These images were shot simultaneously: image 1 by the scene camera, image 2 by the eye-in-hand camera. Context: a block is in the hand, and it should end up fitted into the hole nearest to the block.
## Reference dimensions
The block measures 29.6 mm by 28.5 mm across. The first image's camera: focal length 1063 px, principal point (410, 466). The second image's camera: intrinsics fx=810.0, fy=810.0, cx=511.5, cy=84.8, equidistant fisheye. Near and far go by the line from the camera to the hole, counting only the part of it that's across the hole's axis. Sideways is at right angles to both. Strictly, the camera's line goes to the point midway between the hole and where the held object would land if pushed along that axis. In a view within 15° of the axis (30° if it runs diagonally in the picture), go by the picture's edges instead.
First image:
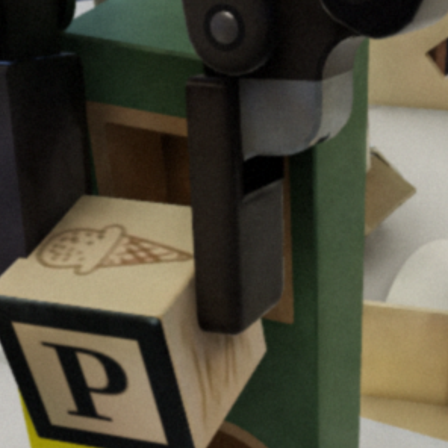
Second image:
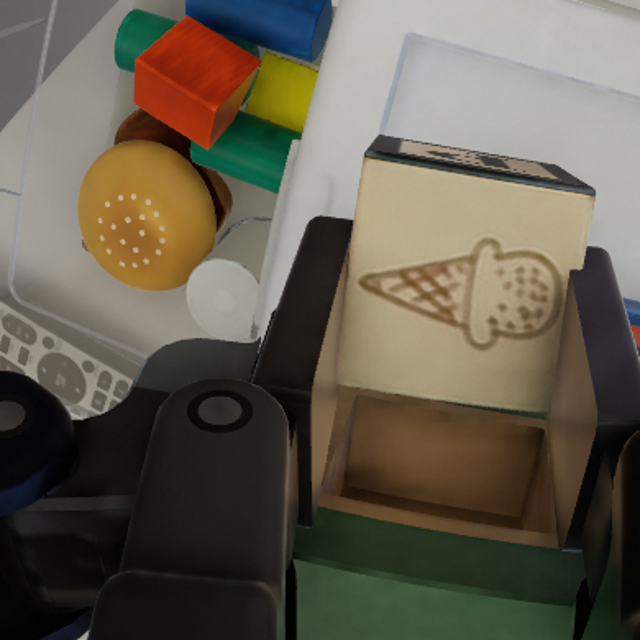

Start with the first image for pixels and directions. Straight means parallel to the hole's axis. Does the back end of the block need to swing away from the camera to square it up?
No

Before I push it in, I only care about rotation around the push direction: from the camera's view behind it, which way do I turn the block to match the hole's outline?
Clockwise

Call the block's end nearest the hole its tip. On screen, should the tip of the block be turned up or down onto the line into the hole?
down

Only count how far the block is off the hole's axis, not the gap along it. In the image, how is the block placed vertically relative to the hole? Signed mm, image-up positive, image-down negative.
-5 mm
